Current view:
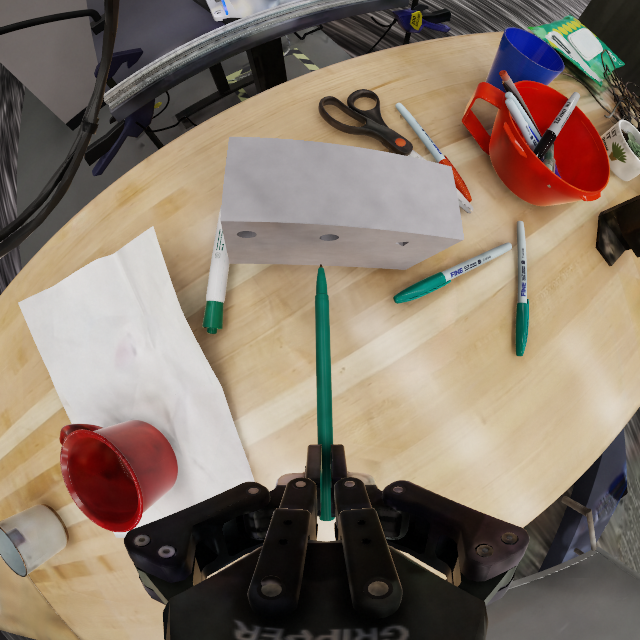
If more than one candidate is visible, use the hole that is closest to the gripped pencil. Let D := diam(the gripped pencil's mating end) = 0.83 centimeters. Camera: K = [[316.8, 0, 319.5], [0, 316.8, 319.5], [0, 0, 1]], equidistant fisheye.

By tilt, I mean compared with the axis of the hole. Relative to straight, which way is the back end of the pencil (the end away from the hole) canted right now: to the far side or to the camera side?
Camera side
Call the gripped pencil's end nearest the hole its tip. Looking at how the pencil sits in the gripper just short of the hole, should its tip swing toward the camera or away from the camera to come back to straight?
Its tip should swing 13° toward the camera.
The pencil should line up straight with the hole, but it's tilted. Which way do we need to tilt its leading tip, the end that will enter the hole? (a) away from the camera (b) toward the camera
b
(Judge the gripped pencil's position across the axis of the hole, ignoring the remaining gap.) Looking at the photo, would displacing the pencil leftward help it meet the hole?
No
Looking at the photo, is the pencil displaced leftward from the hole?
Yes
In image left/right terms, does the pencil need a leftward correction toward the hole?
No
